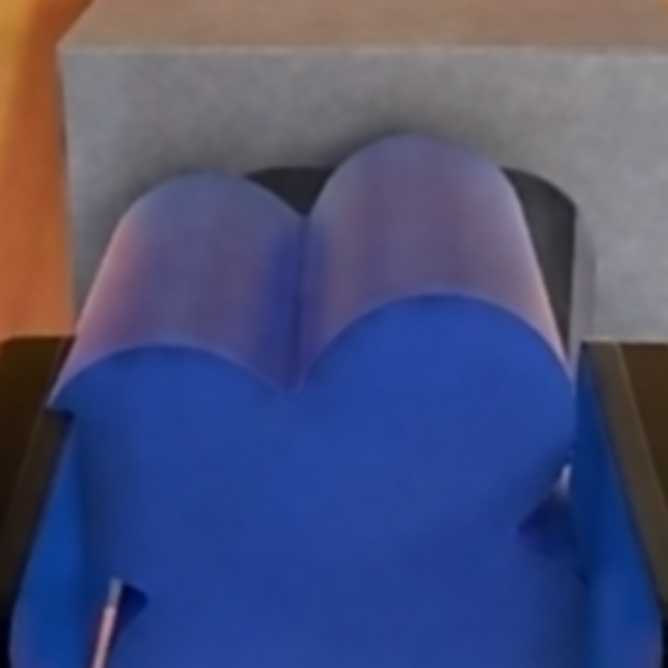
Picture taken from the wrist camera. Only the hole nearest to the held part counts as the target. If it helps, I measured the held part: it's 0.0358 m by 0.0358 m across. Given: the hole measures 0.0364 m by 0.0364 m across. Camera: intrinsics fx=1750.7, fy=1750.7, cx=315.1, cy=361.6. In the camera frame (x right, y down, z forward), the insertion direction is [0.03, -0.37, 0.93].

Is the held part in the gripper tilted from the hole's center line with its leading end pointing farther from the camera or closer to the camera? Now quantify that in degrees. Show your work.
If it were straight, the held part would be seen about 21° from end-on
It's seen about 22° from end-on
Its rear end leans 22 - 21 = 1° farther from the camera, so its leading end points closer to the camera
=> closer, 1°
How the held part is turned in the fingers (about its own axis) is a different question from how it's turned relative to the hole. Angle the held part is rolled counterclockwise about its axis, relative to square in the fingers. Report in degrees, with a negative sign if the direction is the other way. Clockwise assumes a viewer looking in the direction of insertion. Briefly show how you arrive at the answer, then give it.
Across its leading end, its midline runs from (135, 385) to (538, 313)
Square in the fingers, that would run from (129, 348) to (540, 350)
So it's rolled about 11° counterclockwise
=> +11
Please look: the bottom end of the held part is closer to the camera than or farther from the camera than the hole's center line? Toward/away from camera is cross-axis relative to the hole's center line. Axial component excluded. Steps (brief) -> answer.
Leading end at (334, 349), hole at (387, 362)
Gap along the axis ≈ 4.6 mm
Pushed straight in, it lands at (335, 330)
Its miss has a component of 30.5 px closer to the camera
Scale that way ≈ 10.38 px/mm
Offset = 30.5 / 10.38 = 2.9 mm
=> closer
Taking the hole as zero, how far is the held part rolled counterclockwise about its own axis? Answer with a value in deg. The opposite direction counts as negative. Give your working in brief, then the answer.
Across its leading end, its midline runs from (135, 385) to (538, 313)
Matched to the hole, that would run from (129, 349) to (540, 349)
So it's rolled about 11° counterclockwise
=> +11
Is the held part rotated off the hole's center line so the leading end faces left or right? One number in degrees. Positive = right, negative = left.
-1
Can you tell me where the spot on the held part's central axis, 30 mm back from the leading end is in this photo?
(330, 507)
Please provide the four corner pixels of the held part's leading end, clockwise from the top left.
(85, 193), (505, 113), (567, 495), (180, 561)
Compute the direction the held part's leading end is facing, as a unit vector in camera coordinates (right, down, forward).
[0.02, -0.38, 0.92]
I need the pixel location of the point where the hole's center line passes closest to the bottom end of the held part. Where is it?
(387, 382)
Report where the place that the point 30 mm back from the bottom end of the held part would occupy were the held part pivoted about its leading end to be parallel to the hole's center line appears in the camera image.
(324, 503)
